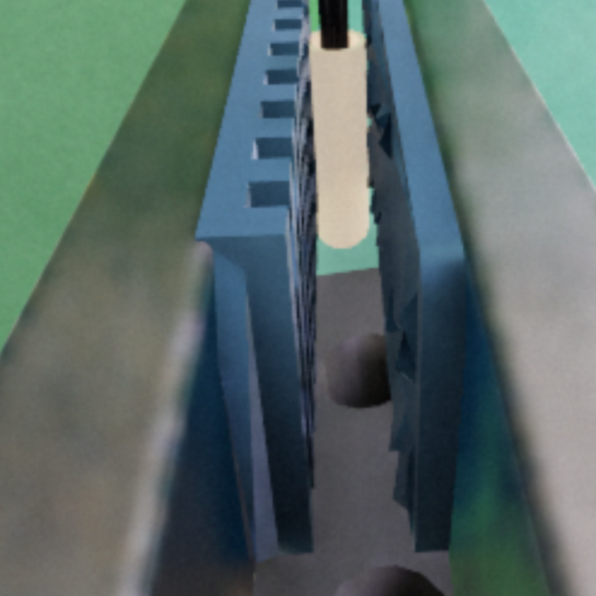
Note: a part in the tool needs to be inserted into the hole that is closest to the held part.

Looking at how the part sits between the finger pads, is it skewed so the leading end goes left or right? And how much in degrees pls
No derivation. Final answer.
0°

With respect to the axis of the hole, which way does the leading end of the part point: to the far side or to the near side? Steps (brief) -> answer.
Leading end at (342, 237)
20 mm back along its center line: (335, 69)
If it were straight, that would be at (313, 65)
The difference has a component of 5.9 px to the near side
At about 3.68 px/mm, that's 5.9 / 3.68 = 1.6 mm
Its rear end leans asin(1.6 / 20) = 5° that way, so its leading end points to the far side
Final answer: Far side

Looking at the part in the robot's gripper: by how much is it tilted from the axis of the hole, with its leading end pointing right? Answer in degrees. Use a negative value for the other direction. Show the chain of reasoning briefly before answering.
Leading end at (342, 237)
20 mm back along its center line: (335, 69)
If it were straight, that would be at (313, 65)
The difference has a component of 21.6 px right
At about 10.38 px/mm, that's 21.6 / 10.38 = 2.1 mm
Its rear end leans asin(2.1 / 20) = 6° that way, so its leading end points left
Final answer: -6
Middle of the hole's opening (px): (366, 368)
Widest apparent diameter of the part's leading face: 53 px
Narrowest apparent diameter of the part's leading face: 33 px
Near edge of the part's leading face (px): (345, 254)
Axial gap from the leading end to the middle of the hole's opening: 19.2 mm
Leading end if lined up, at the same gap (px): (342, 232)
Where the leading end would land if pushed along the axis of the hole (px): (366, 374)
